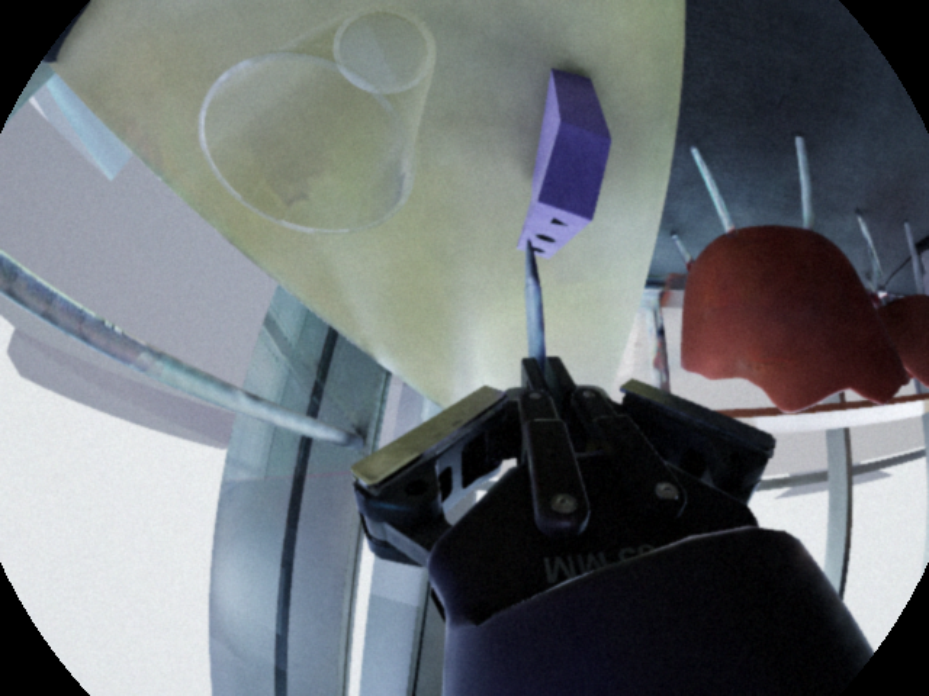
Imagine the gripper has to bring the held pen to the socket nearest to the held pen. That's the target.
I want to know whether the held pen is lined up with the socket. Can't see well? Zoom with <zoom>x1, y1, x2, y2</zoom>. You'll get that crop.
<zoom>440, 170, 590, 320</zoom>
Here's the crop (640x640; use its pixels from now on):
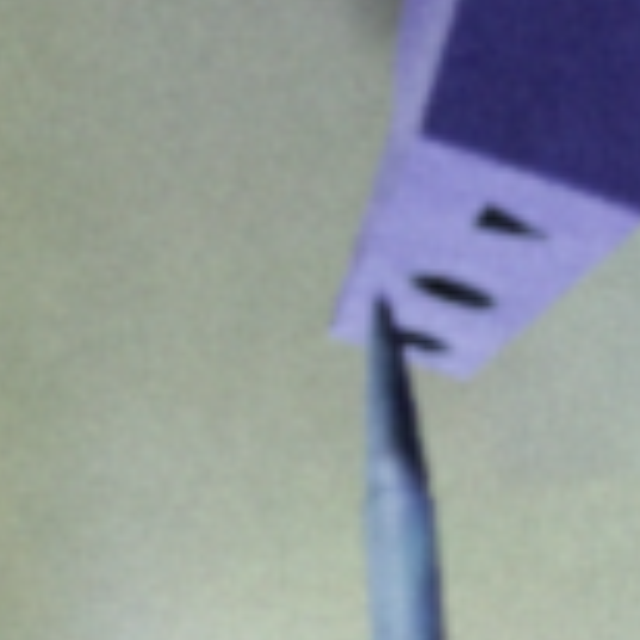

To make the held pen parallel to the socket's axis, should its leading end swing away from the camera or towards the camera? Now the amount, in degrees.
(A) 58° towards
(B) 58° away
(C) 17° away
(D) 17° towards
D

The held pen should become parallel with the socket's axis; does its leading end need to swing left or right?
right

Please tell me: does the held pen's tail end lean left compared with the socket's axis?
no

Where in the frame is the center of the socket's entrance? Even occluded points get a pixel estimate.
(452, 291)

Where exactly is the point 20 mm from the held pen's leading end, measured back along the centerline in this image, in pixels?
(391, 426)

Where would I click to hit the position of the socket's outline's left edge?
(410, 279)

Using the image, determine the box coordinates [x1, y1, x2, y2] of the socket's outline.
[410, 275, 494, 307]

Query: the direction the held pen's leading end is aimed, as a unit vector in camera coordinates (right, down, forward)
[-0.01, -0.98, 0.21]

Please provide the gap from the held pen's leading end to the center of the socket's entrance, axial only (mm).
2.8

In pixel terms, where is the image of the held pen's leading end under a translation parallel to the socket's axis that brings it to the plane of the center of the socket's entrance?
(385, 269)

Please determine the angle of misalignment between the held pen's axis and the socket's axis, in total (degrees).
26
